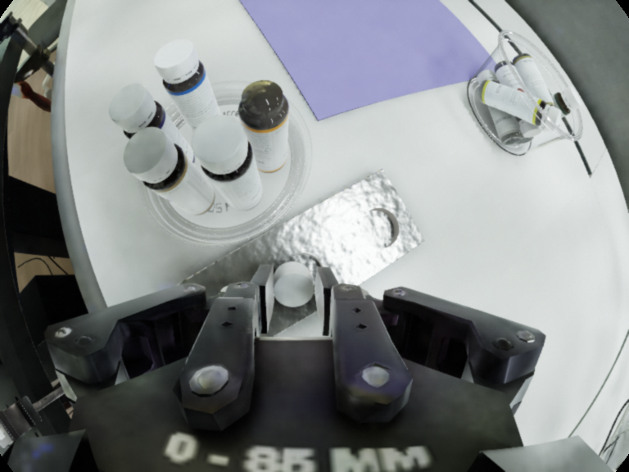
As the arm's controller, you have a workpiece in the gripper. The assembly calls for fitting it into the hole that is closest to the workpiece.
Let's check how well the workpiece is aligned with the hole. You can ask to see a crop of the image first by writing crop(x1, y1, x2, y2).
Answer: crop(260, 220, 370, 330)
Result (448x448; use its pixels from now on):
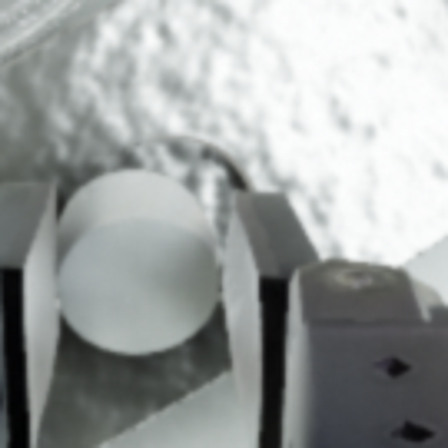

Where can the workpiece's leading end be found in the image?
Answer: [131, 235]

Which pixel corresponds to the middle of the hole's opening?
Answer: [175, 224]

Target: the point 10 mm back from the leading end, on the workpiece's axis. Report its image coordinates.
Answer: [137, 274]

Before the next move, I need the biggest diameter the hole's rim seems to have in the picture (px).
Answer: 178 px

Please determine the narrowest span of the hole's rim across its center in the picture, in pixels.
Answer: 177 px

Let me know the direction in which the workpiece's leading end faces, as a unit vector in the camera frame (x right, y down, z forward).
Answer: [-0.14, -0.36, 0.92]

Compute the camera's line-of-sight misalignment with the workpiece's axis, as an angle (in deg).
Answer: 30.5 deg

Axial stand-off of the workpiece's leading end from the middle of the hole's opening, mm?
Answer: Hard to tell from nearly end-on: about 0 to 11 mm. A look from the side would settle it.

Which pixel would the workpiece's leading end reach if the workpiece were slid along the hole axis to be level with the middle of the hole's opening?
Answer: [130, 234]

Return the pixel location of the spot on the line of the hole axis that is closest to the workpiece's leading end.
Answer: [178, 225]

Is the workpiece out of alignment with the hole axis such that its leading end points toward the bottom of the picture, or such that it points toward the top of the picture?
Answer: Up

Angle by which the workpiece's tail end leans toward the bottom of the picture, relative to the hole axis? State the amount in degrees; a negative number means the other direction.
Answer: +28.3

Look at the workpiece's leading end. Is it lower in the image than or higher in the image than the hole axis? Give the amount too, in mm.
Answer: Lower, 1.5 mm

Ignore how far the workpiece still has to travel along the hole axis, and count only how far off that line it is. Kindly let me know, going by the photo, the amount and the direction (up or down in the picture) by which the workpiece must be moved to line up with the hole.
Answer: Up, 1.5 mm

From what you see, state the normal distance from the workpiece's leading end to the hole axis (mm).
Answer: 6.6 mm
